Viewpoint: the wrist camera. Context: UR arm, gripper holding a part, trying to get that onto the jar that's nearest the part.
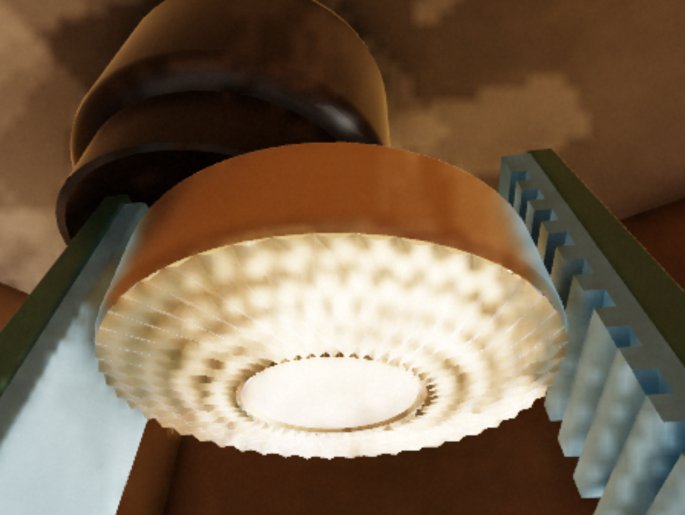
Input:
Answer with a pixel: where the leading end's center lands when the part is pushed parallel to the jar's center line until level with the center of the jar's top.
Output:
[331, 257]
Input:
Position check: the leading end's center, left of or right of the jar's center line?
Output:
right
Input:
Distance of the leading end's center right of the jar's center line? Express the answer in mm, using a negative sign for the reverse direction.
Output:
+17
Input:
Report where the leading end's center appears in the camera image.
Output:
[330, 294]
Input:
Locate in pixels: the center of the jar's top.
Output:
[218, 254]
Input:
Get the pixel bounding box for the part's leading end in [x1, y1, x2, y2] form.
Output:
[128, 141, 533, 380]
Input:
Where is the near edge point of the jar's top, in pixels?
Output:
[216, 144]
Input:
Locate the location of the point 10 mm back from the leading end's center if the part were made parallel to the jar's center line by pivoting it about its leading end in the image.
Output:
[327, 369]
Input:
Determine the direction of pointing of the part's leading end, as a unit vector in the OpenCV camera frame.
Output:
[0.00, -0.63, 0.77]
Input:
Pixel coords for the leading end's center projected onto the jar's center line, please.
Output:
[208, 290]
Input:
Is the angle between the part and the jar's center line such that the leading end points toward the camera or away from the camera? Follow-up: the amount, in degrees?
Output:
away, 5°
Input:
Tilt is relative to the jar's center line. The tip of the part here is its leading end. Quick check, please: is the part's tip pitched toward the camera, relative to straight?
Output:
No
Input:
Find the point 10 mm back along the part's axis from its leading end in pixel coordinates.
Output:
[331, 366]
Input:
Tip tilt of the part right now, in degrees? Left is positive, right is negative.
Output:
+2°
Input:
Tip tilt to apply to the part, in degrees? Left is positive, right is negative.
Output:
-2°
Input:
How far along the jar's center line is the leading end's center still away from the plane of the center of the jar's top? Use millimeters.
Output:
6 mm
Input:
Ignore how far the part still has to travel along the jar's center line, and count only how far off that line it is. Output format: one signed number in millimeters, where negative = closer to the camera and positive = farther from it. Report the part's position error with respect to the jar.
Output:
-3
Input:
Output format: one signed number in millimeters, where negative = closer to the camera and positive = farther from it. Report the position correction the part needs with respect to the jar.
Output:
3
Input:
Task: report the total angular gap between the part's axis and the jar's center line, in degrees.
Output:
5°
